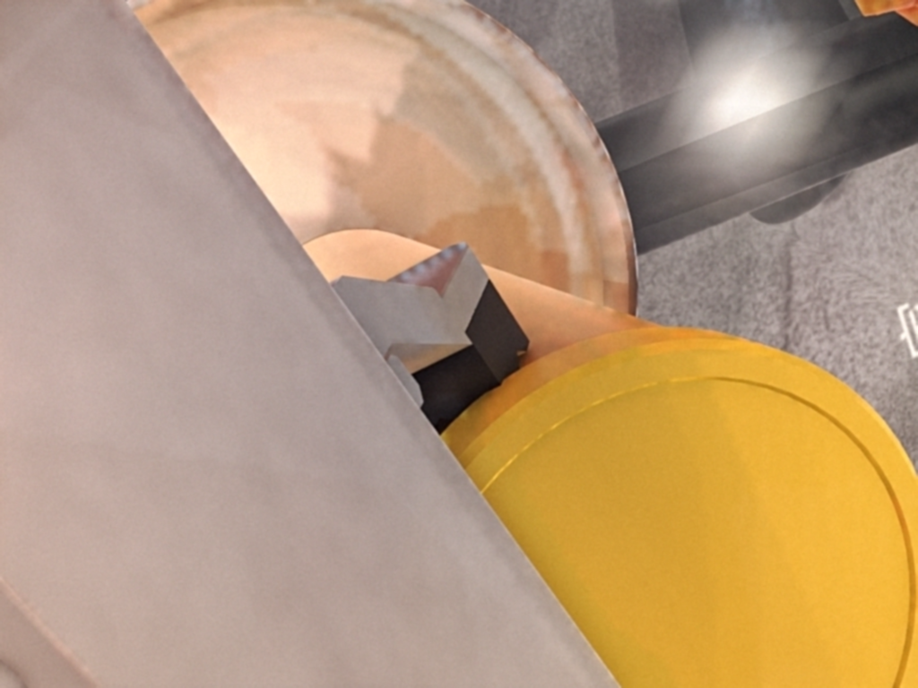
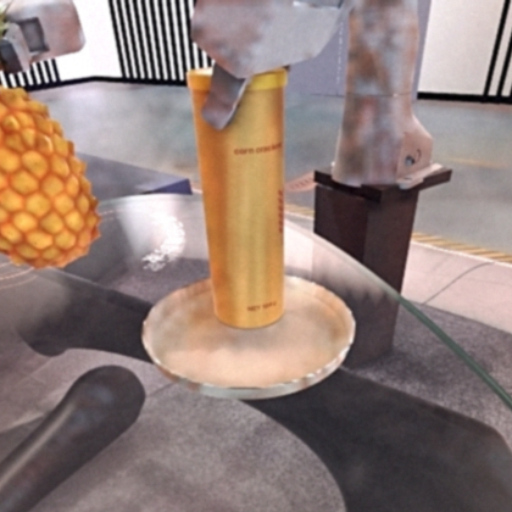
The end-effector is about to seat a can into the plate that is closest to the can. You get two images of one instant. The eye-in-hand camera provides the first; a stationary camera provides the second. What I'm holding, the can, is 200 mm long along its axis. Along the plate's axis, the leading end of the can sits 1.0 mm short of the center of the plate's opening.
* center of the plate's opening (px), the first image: [323, 312]
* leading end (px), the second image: [249, 311]

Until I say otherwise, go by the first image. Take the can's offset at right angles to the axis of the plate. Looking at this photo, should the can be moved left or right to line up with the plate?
It should be moved left.
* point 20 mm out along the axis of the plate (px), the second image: [247, 301]
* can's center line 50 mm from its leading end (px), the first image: [396, 377]

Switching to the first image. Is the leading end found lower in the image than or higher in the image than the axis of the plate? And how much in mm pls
lower, 9.6 mm

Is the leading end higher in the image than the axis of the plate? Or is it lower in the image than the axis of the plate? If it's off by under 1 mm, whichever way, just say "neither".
lower
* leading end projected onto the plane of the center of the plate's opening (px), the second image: [249, 312]
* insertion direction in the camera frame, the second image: [0.01, 0.80, 0.60]
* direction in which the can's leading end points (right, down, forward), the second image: [0.02, 0.81, 0.59]
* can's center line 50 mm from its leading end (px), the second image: [247, 263]
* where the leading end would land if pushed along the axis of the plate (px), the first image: [359, 342]
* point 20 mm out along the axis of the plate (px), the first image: [334, 322]

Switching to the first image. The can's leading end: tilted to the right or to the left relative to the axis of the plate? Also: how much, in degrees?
0°

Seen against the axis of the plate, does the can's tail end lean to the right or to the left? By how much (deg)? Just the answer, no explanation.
0°
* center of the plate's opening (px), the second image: [248, 319]
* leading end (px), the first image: [359, 343]
